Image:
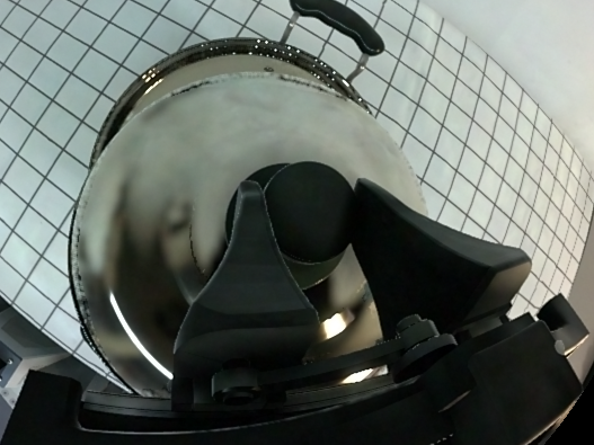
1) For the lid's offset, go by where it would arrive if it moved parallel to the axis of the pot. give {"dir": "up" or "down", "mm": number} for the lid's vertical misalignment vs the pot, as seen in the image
{"dir": "down", "mm": 30.2}

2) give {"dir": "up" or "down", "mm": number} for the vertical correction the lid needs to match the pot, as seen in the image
{"dir": "up", "mm": 30.2}

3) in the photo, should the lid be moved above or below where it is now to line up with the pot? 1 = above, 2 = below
1

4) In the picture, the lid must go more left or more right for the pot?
More left

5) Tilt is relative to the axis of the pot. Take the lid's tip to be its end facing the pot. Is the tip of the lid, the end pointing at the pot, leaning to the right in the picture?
No

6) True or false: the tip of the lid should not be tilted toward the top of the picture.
False

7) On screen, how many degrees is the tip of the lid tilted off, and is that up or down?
16°, down

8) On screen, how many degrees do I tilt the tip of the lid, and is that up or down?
16°, up
